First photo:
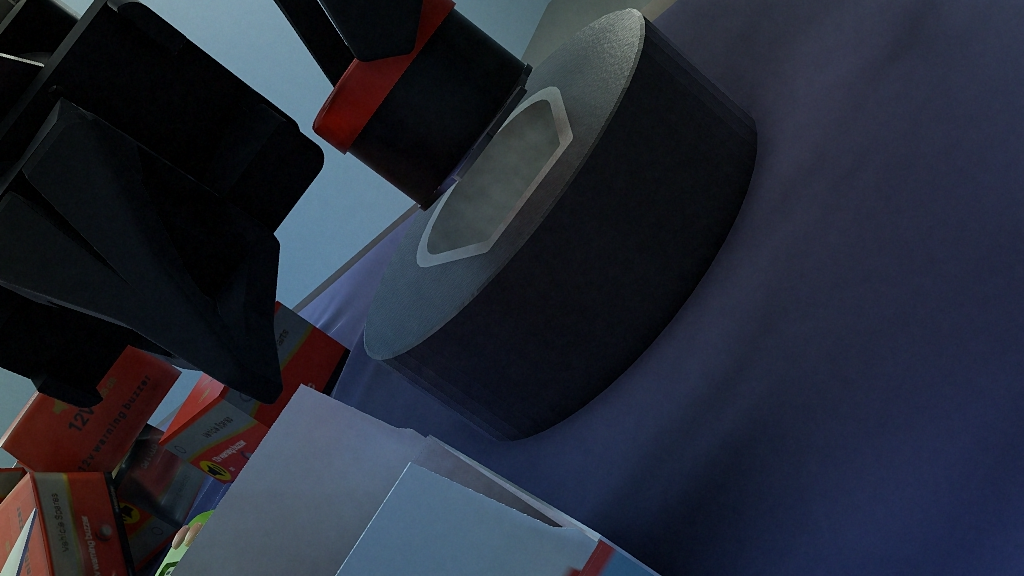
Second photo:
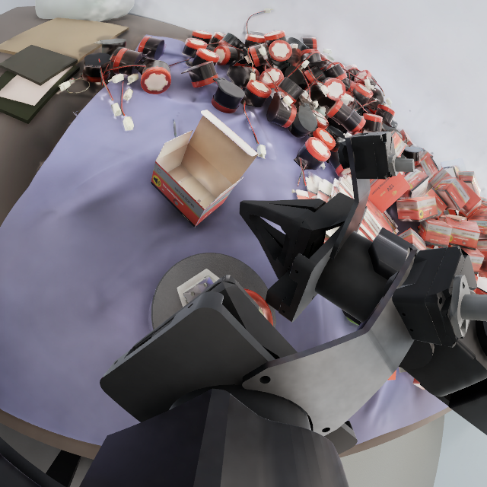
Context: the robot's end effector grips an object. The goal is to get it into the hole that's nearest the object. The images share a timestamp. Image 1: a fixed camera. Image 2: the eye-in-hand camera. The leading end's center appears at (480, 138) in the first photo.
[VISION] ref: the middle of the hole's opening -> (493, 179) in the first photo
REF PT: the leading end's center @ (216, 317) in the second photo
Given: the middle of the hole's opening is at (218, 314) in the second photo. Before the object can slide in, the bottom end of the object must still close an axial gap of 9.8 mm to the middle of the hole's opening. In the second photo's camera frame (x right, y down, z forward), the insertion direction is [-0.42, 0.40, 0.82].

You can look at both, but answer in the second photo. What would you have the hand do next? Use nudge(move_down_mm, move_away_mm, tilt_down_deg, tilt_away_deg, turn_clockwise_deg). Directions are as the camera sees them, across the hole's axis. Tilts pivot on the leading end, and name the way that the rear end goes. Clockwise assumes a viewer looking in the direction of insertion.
nudge(-1.4, 6.4, -7, -2, 0)
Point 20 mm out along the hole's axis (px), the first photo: (436, 134)
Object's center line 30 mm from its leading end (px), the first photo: (392, 71)
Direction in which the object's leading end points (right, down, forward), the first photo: [0.79, 0.59, 0.18]
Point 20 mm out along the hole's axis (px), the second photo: (226, 311)
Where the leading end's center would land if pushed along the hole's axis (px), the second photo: (213, 318)
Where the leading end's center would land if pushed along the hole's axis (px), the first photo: (507, 160)
